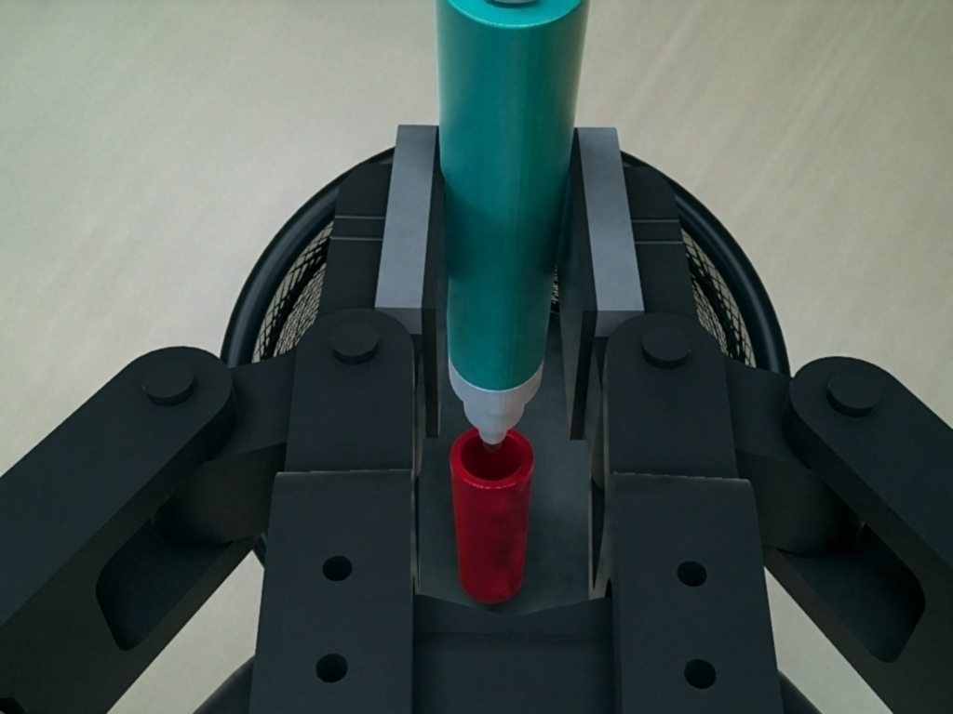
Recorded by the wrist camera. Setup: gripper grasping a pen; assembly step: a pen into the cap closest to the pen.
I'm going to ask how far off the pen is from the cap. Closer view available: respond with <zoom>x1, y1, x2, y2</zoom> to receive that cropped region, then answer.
<zoom>360, 300, 570, 510</zoom>
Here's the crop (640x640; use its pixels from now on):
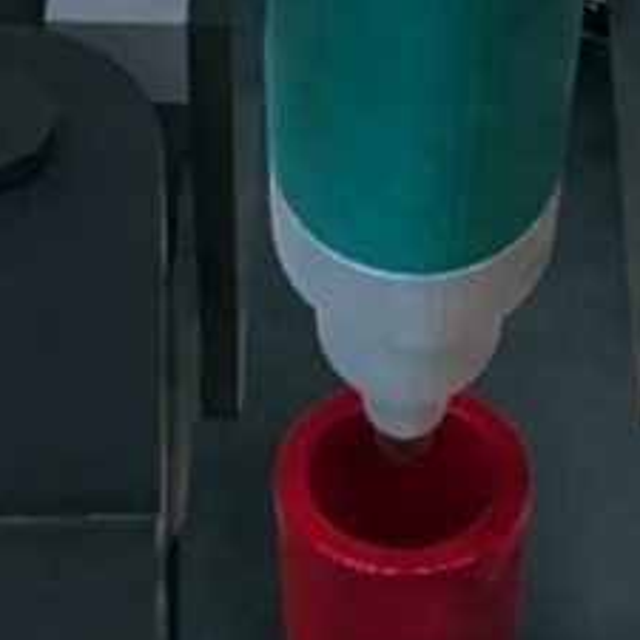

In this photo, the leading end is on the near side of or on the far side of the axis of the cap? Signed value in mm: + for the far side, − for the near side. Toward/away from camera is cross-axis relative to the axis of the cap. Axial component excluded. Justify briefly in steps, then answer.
Leading end at [403, 442], cap at [403, 472]
Gap along the axis ≈ 1.9 mm
Pushed straight in, it lands at [403, 460]
Its miss has a component of 12.0 px to the far side
Scale that way ≈ 11.77 px/mm
Offset = 12.0 / 11.77 = 1.0 mm
Answer: 1.0

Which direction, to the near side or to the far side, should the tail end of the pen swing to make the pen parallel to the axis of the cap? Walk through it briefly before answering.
If it were straight, the pen would be seen about 40° from end-on
It's seen about 22° from end-on
Its tail end leans 40 - 22 = 18° to the near side, so its leading end points to the far side
Answer: far side
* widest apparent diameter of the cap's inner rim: 190 px
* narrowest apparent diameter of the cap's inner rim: 145 px
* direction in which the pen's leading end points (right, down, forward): [0.00, 0.44, 0.90]
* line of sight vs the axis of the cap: 40°
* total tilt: 19°
